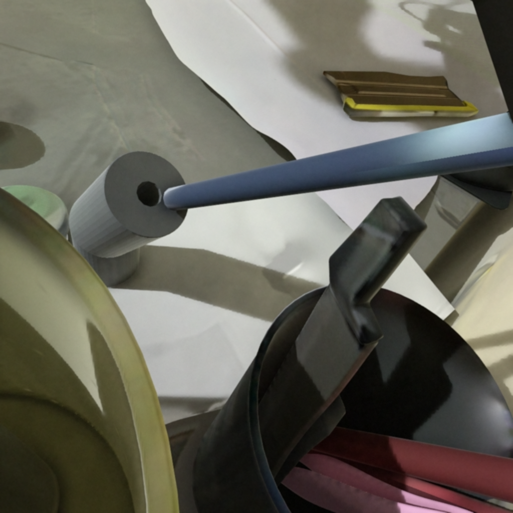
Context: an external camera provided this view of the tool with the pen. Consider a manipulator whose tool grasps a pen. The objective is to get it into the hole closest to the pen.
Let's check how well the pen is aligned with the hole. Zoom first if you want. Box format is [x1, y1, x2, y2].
[110, 130, 240, 260]
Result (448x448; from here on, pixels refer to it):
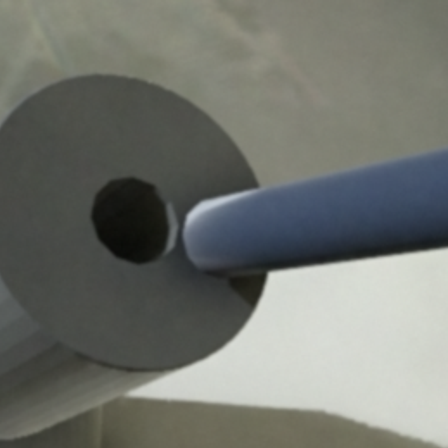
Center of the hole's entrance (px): (135, 220)
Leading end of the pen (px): (214, 239)
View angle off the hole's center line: 28°
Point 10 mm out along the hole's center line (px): (173, 194)
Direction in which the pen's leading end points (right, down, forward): [-0.67, -0.02, 0.74]
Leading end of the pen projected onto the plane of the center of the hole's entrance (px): (208, 243)
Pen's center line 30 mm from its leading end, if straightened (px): (355, 156)
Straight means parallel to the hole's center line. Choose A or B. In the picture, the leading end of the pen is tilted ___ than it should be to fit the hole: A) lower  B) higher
B
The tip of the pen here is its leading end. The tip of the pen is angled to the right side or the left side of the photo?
It is angled to the left side.
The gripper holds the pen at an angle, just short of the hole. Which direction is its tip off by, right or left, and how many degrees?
Left, 5 degrees
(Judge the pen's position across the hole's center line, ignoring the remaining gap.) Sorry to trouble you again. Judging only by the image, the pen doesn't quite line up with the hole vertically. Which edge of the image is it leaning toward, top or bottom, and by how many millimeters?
Bottom, 0.9 mm
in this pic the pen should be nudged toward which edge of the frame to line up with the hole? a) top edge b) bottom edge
a
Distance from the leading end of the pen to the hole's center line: 8.5 mm
